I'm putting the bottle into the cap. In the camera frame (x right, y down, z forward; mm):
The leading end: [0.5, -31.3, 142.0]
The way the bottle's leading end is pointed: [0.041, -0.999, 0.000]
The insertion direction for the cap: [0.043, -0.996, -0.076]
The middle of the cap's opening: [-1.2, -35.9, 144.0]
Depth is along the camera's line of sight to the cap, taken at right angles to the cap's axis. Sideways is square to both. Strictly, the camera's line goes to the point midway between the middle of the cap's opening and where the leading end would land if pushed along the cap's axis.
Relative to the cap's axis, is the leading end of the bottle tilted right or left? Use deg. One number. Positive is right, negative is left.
0.0

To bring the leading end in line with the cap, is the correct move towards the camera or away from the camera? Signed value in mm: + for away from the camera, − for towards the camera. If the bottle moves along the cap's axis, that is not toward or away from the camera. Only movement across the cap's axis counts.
2

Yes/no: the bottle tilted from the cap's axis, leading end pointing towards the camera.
No

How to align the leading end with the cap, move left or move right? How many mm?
2 mm left
